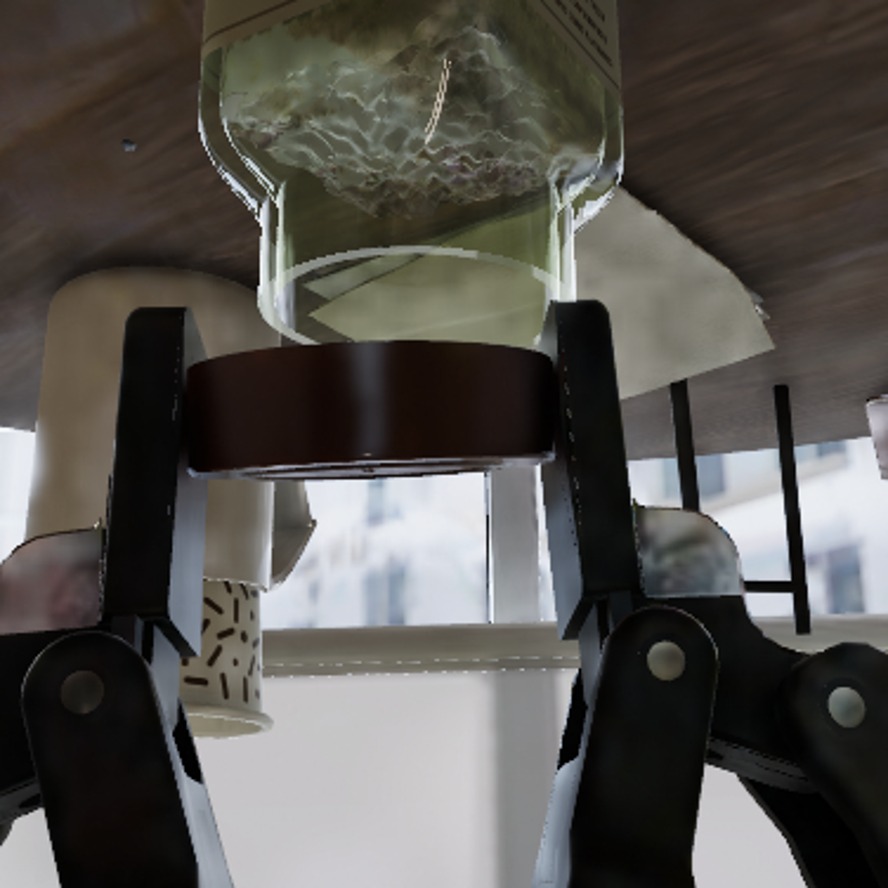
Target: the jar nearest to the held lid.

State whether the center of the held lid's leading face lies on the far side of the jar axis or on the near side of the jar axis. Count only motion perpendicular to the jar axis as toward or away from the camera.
far side
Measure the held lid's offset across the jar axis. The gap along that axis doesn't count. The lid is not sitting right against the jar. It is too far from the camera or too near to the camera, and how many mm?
Too far from the camera, by 3.2 mm.
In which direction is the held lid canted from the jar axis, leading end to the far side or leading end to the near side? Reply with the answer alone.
near side
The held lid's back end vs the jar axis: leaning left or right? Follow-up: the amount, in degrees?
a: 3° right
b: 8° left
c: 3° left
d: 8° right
a
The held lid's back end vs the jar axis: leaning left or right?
right
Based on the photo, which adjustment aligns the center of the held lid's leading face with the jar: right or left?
right
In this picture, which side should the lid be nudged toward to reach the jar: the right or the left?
It should be nudged toward the right.
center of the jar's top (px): x=419, y=312
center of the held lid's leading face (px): x=372, y=369
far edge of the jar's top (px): x=415, y=363
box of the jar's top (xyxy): [258, 245, 575, 363]
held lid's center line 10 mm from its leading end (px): x=374, y=450
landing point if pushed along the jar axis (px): x=372, y=321
